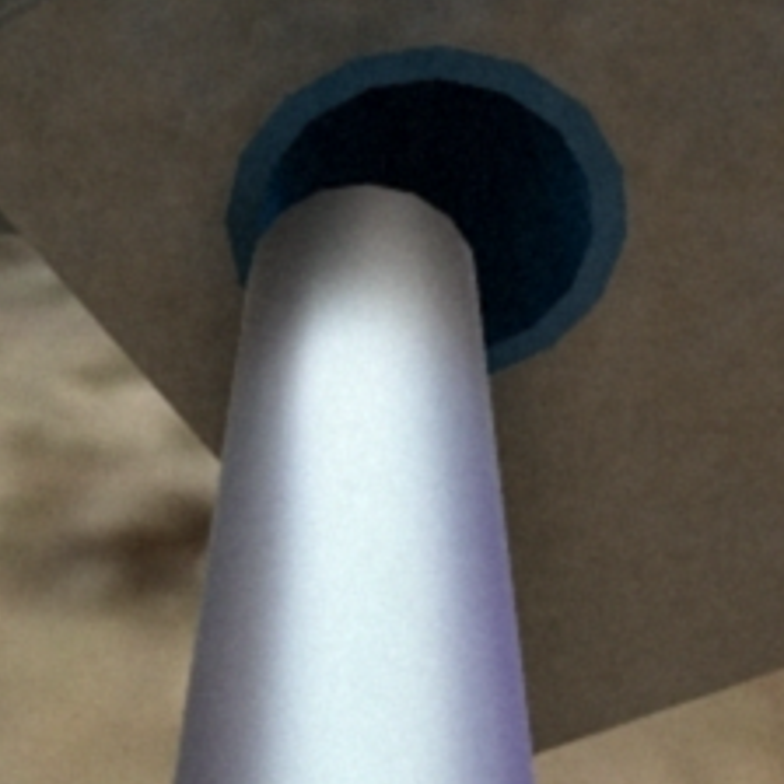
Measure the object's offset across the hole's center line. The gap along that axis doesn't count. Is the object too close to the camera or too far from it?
Too far
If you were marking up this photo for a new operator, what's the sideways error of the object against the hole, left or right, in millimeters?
Left, 3.2 mm
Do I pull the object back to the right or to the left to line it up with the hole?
right
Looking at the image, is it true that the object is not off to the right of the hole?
Yes
